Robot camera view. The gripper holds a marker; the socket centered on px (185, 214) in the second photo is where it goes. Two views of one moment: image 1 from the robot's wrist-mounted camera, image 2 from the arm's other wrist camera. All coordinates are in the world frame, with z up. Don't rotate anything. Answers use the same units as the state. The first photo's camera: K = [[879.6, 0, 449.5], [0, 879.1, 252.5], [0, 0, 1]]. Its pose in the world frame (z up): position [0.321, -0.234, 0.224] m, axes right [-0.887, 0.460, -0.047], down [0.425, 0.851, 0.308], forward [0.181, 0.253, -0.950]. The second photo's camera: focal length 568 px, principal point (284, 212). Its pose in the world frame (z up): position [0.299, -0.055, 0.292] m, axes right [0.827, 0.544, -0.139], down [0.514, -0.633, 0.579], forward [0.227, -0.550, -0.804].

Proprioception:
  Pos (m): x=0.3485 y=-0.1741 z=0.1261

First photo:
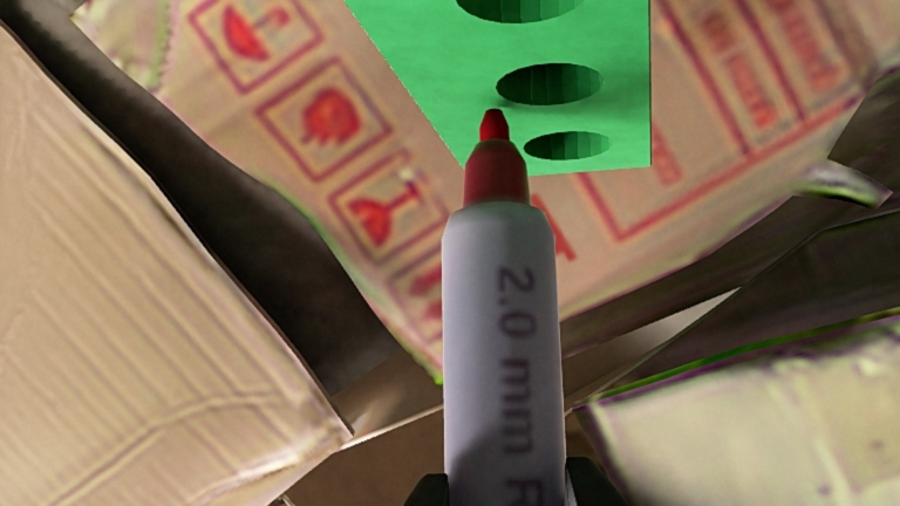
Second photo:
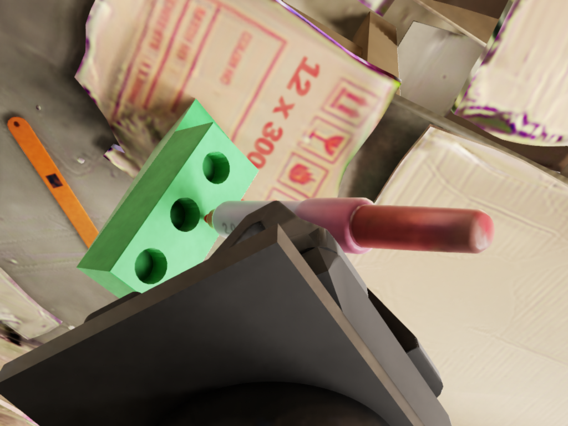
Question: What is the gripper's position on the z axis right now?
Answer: 0.1261 m

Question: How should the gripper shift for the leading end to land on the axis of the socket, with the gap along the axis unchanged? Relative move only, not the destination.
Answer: x=-0.0085 y=0.0007 z=0.0052
